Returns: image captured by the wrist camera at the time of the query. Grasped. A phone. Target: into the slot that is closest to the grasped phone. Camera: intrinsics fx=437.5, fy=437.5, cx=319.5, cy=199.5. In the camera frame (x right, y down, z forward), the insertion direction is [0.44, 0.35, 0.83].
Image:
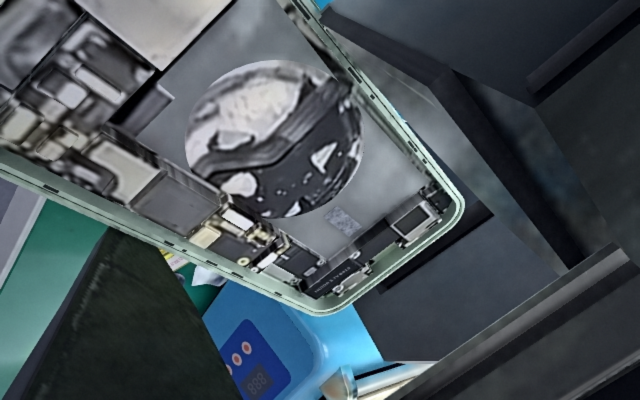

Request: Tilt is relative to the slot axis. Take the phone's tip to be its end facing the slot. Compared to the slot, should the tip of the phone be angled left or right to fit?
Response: Left.
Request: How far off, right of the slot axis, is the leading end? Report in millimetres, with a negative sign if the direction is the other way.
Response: -14
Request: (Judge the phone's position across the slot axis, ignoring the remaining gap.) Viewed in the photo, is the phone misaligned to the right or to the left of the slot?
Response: Left
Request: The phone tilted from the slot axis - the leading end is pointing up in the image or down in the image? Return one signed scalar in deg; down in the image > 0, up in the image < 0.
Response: 8
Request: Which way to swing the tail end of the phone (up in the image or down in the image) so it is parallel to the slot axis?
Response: down
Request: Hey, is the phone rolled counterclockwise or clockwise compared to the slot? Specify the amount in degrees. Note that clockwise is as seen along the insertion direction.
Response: 0 degrees
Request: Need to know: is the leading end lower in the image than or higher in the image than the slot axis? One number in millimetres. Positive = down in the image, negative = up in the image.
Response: 16
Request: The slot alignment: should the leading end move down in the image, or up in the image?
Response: up
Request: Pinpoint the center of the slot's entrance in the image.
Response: [441, 239]
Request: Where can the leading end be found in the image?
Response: [391, 263]
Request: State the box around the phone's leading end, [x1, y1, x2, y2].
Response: [330, 209, 460, 314]
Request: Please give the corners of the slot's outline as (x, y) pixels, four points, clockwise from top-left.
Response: [369, 277], [505, 180], [521, 197], [380, 295]
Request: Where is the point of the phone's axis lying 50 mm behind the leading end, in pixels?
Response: [316, 206]
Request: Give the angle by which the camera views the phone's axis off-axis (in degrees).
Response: 34 degrees
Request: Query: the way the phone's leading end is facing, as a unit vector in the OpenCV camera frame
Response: [0.57, 0.45, 0.69]
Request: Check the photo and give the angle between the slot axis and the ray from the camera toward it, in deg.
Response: 20 degrees
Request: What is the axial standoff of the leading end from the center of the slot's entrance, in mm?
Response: 29 mm
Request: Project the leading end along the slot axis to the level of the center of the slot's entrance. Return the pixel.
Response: [412, 278]
